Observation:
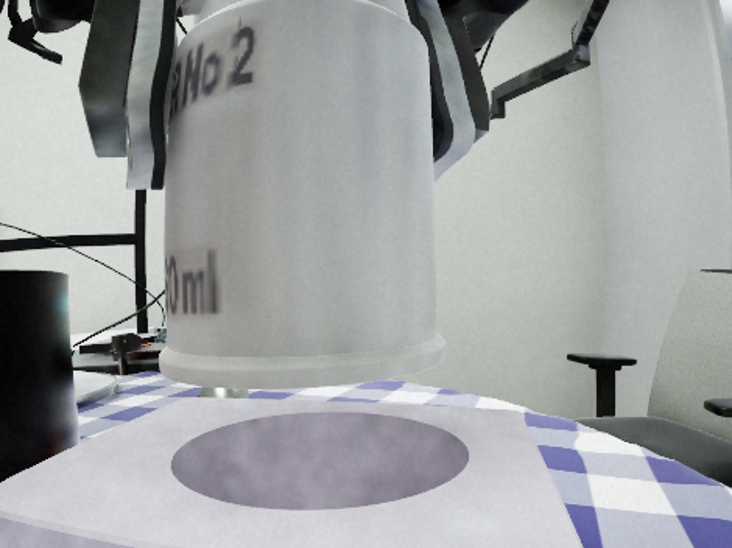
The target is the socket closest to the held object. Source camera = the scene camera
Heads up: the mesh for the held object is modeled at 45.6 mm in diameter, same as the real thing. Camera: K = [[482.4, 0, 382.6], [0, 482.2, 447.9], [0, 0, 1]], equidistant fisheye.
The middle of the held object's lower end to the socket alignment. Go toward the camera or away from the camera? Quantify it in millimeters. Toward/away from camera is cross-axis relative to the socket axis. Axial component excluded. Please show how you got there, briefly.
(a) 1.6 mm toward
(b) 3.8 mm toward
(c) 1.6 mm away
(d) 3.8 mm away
Leading end at (302, 354), socket at (319, 446)
Gap along the axis ≈ 14.5 mm
Pushed straight in, it lands at (305, 440)
Its miss has a component of 6.8 px away from the camera
Scale that way ≈ 1.81 px/mm
Offset = 6.8 / 1.81 = 3.8 mm
Final answer: b
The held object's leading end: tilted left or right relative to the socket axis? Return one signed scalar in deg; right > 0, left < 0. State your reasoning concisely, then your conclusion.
Leading end at (302, 354)
50 mm back along its center line: (301, 56)
If it were straight, that would be at (306, 64)
The difference has a component of 4.4 px left
At about 6.22 px/mm, that's 4.4 / 6.22 = 0.7 mm
Its rear end leans asin(0.7 / 50) = 1° that way, so its leading end points right
Final answer: 1
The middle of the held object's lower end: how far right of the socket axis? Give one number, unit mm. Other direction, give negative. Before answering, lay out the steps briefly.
Leading end at (302, 354), socket at (319, 446)
Gap along the axis ≈ 14.5 mm
Pushed straight in, it lands at (305, 440)
Its miss has a component of 14.0 px left
Scale that way ≈ 6.06 px/mm
Offset = 14.0 / 6.06 = 2.3 mm
Final answer: -2.3
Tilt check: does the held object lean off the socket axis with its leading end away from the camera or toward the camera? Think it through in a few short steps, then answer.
If it were straight, the held object would be seen about 83° from end-on
It's seen about 80° from end-on
Its rear end leans 83 - 80 = 3° toward the camera, so its leading end points away from the camera
Final answer: away
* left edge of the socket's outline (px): (175, 452)
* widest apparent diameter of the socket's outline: 298 px
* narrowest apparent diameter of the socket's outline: 98 px
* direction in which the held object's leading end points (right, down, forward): [0.00, 0.93, 0.37]
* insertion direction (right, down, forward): [-0.01, 0.95, 0.31]
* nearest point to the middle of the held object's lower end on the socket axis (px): (317, 357)
